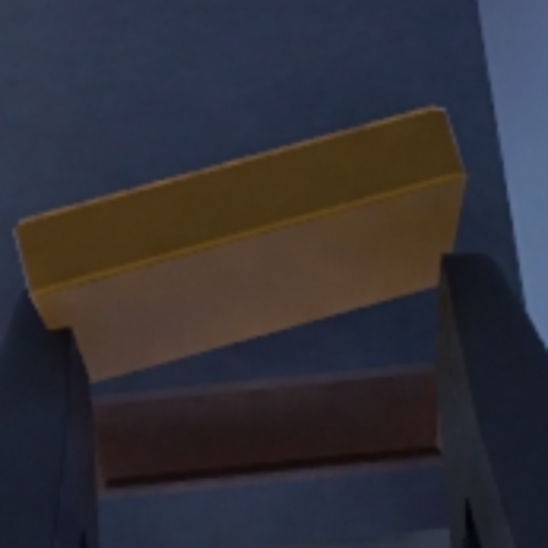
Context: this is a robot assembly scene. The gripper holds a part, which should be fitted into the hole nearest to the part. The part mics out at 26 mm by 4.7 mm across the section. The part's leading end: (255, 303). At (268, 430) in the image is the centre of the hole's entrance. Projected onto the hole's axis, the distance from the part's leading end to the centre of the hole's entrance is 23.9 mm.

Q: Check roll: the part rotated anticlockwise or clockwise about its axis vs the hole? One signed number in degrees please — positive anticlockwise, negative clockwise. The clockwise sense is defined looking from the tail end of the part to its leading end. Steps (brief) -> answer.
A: Across its leading end, its midline runs from (69, 355) to (438, 251)
Matched to the hole, that would run from (64, 322) to (445, 283)
So it's rolled about 10° anticlockwise
Answer: 10
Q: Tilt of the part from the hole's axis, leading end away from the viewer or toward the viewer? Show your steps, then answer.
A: Leading end at (255, 303)
20 mm back along its center line: (243, 225)
If it were straight, that would be at (239, 162)
The difference has a component of 59.8 px toward the viewer
At about 14.73 px/mm, that's 59.8 / 14.73 = 4.1 mm
Its tail end leans asin(4.1 / 20) = 12° that way, so its leading end points away from the viewer
Answer: away
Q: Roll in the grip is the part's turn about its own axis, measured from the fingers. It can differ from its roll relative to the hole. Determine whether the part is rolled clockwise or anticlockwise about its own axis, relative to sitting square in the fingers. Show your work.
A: Across its leading end, its midline runs from (69, 355) to (438, 251)
Square in the fingers, that would run from (64, 317) to (445, 288)
So it's rolled about 12° anticlockwise
Answer: anticlockwise
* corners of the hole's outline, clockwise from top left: (84, 406), (445, 370), (456, 453), (88, 491)
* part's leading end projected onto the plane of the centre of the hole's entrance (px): (269, 435)
